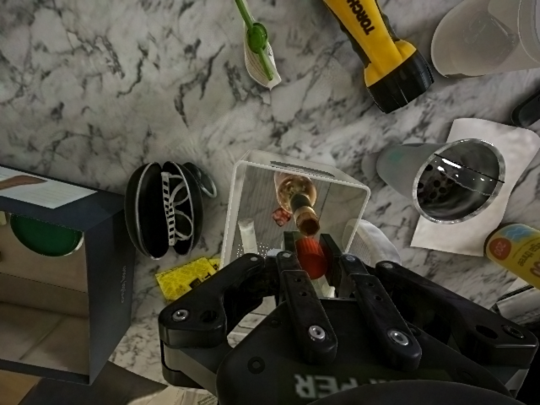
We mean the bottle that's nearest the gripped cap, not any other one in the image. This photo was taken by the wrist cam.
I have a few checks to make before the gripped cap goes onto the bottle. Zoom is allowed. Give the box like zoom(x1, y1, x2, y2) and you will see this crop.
zoom(260, 200, 360, 300)
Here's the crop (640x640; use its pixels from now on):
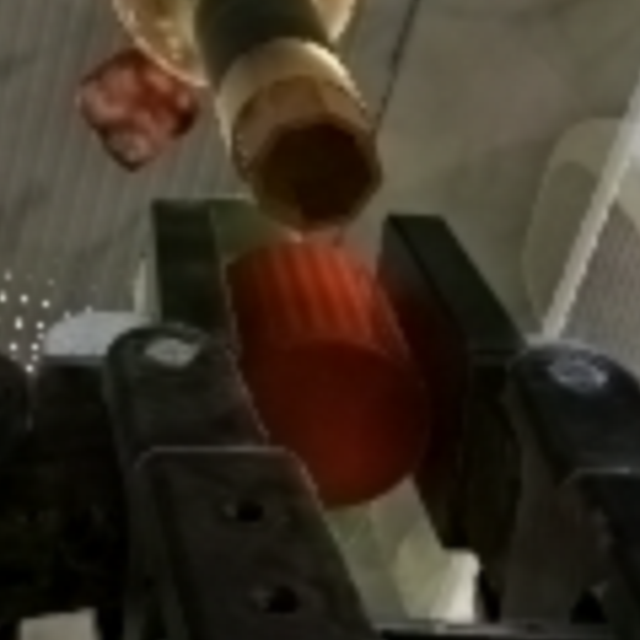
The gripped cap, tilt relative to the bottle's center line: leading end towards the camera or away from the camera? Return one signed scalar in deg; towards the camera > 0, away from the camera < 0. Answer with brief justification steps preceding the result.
If it were straight, the gripped cap would be seen about 35° from end-on
It's seen about 36° from end-on
Its tail end leans 36 - 35 = 1° away from the camera, so its leading end points towards the camera
Answer: 1
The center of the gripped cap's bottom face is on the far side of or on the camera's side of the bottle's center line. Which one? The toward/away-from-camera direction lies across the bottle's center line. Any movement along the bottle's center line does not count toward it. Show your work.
Leading end at (293, 323), bottle at (315, 174)
Gap along the axis ≈ 29.7 mm
Pushed straight on, it lands at (257, 201)
Its miss has a component of 8.2 px away from the camera
Scale that way ≈ 6.42 px/mm
Offset = 8.2 / 6.42 = 1.3 mm
Answer: far side
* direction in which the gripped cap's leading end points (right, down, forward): [0.00, -0.37, 0.93]
